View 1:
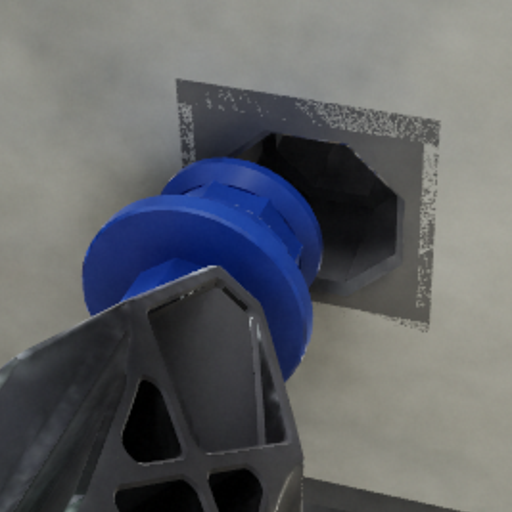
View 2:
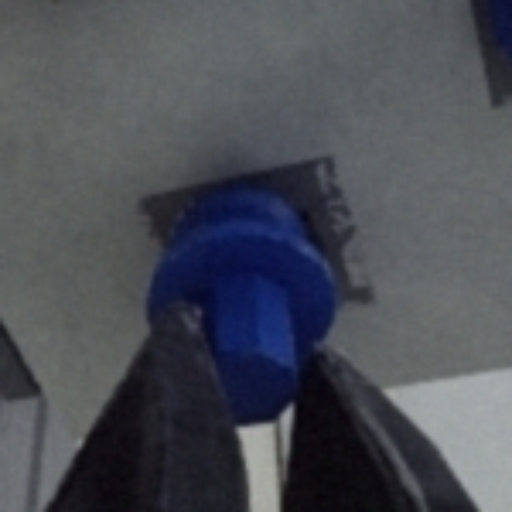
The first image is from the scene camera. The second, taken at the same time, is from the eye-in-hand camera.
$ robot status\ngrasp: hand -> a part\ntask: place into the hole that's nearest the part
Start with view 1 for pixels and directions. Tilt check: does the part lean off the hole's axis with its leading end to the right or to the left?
Right

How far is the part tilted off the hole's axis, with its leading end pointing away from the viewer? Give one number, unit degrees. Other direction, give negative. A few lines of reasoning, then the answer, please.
If it were straight, the part would be seen about 44° from end-on
It's seen about 39° from end-on
Its rear end leans 44 - 39 = 5° toward the viewer, so its leading end points away from the viewer
Final answer: 5

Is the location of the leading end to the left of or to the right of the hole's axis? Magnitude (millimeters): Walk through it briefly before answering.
Leading end at [245, 222], hole at [307, 215]
Gap along the axis ≈ 2.5 mm
Pushed straight in, it lands at [253, 208]
Its miss has a component of 51.8 px to the left
Scale that way ≈ 9.56 px/mm
Offset = 51.8 / 9.56 = 5.4 mm
Final answer: Left, 5.4 mm

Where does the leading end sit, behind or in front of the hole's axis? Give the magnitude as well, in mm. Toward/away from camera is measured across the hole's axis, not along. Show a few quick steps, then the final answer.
View 1: leading end at [245, 222], hole at [307, 215]
View 2: leading end at [237, 233], hole at [252, 252]
Let g be the gap along the axis, d the offset away from view 1's camera, and s the offset to the right in view 1
s ≈ -5.4 mm
In view 1 it looks 3.3 mm out along the axis: 0.68 g + 0.73 d + 0.02 s = 3.3
In view 2 it looks -2.3 mm across the axis (right is positive): -1.0 d - 0.01 s = -2.3
Solving: g = 2.5 mm, d = 2.4 mm
Final answer: Behind, 2.4 mm
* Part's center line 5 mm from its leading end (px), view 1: [229, 249]
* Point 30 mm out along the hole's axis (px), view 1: [212, 426]
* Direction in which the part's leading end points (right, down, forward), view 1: [0.30, -0.47, 0.83]
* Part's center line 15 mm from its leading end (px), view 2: [241, 308]
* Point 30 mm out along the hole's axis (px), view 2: [240, 433]
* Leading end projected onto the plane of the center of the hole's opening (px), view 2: [238, 221]

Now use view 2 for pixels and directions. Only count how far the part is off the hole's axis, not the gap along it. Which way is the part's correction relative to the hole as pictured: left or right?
Right

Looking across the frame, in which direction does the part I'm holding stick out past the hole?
To the left.
